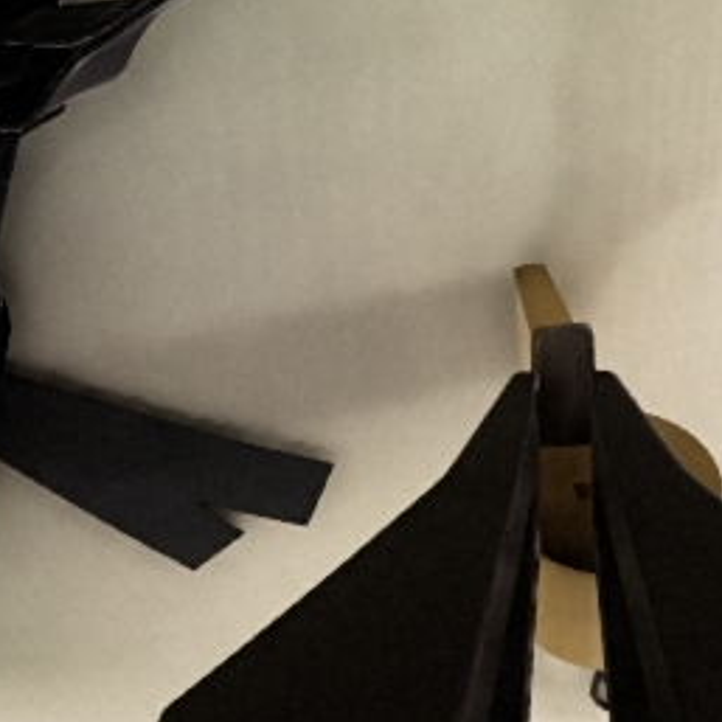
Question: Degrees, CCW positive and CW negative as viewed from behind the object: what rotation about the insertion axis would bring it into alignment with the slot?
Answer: 12°
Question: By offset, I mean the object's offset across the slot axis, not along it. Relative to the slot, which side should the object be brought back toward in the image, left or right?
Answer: Right
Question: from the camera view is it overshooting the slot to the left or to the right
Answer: to the left
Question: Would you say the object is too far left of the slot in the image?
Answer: Yes
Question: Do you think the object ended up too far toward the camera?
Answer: No
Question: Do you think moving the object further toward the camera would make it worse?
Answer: No
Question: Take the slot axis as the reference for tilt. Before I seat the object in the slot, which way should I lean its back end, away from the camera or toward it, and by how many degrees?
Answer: Toward the camera, by 7 degrees.
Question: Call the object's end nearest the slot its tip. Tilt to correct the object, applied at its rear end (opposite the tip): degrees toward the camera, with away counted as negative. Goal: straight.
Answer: 7°
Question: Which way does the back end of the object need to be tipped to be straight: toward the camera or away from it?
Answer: The back end needs to be tipped toward the camera.
